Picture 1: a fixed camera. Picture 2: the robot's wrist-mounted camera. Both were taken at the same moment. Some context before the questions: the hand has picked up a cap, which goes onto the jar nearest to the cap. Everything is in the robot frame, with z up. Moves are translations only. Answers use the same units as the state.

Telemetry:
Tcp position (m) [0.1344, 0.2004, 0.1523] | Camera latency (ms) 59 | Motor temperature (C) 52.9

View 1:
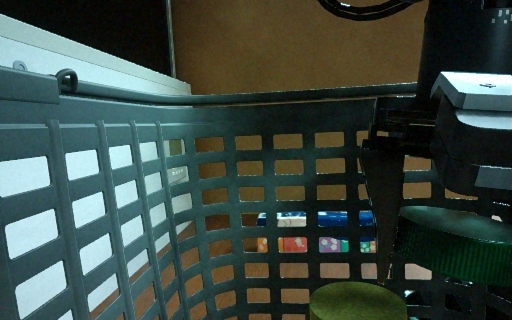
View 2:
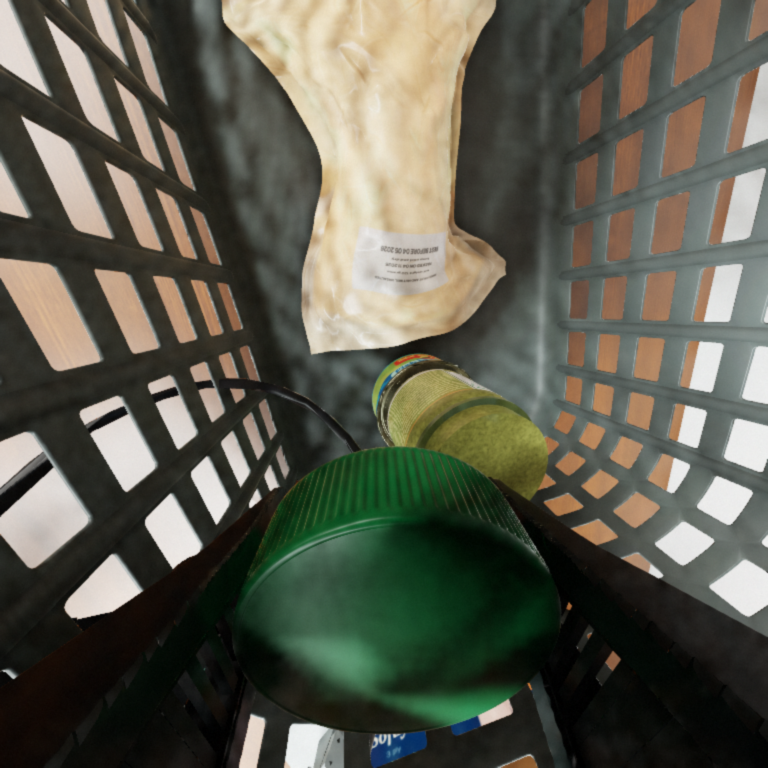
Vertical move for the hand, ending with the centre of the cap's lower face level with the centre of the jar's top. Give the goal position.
[0.1344, 0.2004, 0.1158]
